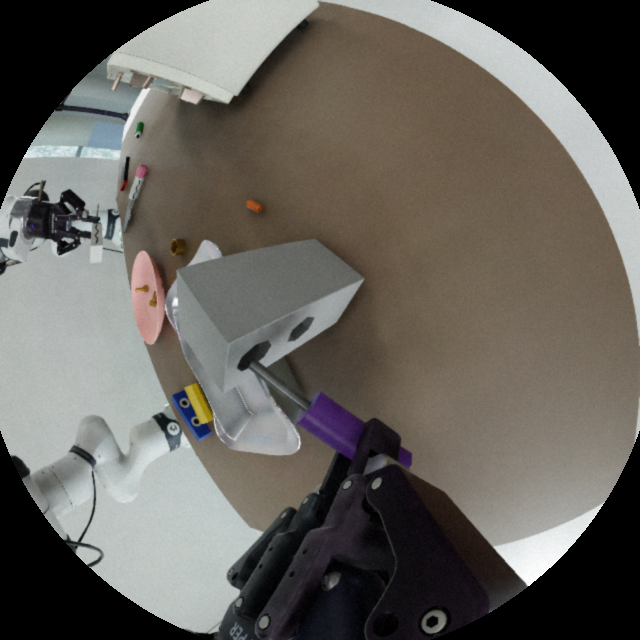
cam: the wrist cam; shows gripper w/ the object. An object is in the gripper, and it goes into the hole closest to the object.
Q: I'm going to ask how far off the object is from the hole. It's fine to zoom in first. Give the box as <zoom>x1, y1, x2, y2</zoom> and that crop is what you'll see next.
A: <zoom>190, 330, 390, 530</zoom>
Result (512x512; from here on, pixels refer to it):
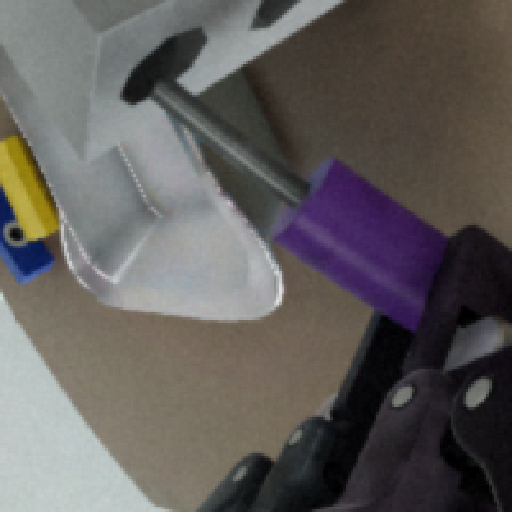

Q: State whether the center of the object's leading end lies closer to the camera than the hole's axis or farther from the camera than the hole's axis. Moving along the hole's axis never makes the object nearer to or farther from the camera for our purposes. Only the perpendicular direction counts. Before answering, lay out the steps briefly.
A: Leading end at x=156, y=84, hole at x=164, y=67
Gap along the axis ≈ 4.1 mm
Pushed straight in, it lands at x=143, y=69
Its miss has a component of 12.3 px closer to the camera
Scale that way ≈ 1.73 px/mm
Offset = 12.3 / 1.73 = 7.1 mm
=> closer

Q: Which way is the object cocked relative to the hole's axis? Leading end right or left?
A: left

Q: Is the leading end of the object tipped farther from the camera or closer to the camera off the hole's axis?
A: closer

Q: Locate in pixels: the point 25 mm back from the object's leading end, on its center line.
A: x=256, y=163

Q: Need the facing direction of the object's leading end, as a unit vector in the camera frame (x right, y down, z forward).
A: [-0.79, -0.61, 0.04]
